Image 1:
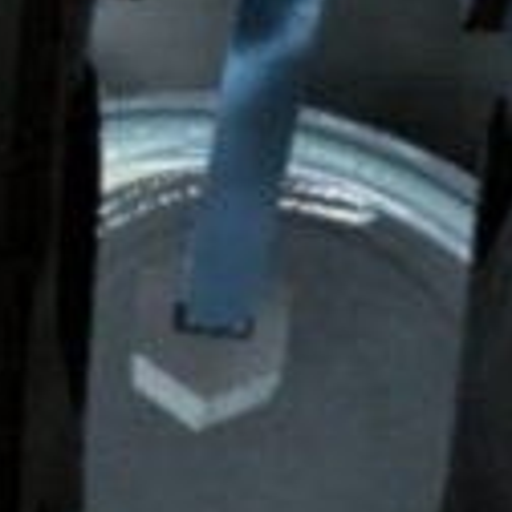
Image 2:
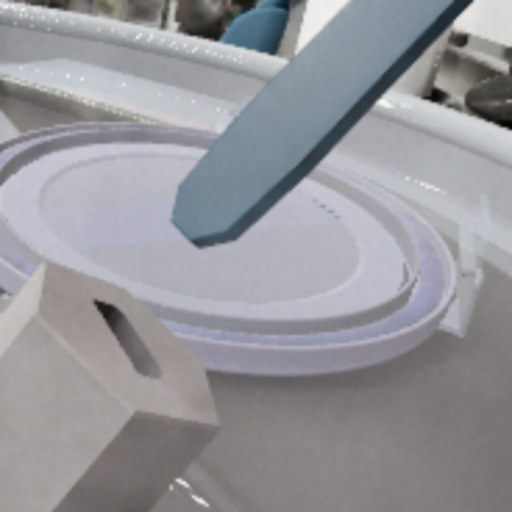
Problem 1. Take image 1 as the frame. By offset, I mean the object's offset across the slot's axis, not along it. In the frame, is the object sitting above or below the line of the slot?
Below
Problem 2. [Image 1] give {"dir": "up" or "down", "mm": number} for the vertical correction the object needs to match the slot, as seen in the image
{"dir": "up", "mm": 3.8}
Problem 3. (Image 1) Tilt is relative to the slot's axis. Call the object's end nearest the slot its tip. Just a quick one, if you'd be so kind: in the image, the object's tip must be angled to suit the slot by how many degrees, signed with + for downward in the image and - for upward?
-10°
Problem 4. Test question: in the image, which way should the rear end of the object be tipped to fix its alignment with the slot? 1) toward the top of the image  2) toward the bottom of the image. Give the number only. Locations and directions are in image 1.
2
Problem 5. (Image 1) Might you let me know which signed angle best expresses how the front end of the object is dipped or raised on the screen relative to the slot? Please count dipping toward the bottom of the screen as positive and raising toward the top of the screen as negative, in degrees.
+10°
